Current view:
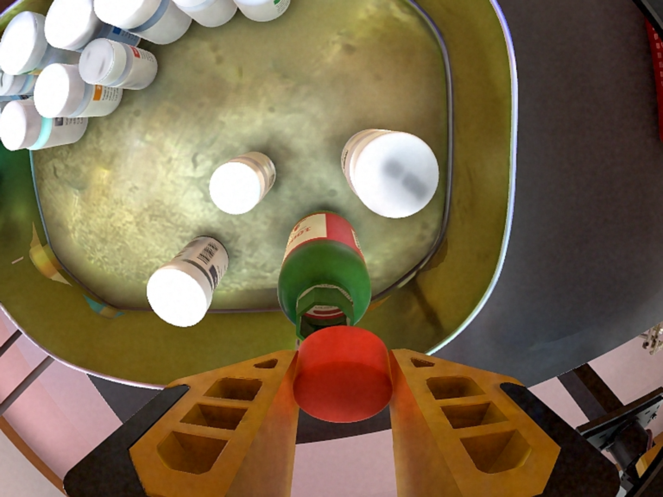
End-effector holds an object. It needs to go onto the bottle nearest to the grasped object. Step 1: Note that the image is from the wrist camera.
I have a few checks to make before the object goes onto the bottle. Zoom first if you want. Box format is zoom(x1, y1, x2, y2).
zoom(260, 260, 440, 440)
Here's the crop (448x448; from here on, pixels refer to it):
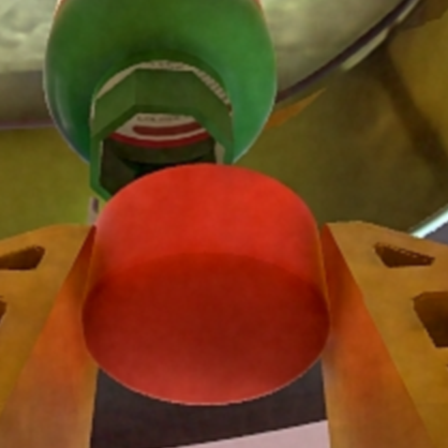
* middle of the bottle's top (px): (160, 167)
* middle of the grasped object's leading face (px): (205, 247)
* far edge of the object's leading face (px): (208, 318)
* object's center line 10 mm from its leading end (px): (205, 309)
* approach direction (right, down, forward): [-0.03, -0.36, 0.93]
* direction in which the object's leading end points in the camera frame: [0.03, -0.44, 0.90]
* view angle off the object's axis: 45 degrees
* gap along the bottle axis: 21.8 mm
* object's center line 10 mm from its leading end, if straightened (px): (211, 303)
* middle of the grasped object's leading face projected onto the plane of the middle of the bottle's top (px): (196, 148)
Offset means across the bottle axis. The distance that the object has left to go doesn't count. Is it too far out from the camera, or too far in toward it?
Too far in toward the camera, 2.9 mm.
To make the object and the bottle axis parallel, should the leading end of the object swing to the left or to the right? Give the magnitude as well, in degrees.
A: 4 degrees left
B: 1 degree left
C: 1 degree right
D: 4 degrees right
A
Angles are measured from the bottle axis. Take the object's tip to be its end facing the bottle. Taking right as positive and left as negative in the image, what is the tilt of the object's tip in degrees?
4°
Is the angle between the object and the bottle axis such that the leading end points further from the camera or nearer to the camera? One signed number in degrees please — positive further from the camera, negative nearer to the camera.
-5
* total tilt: 6 degrees
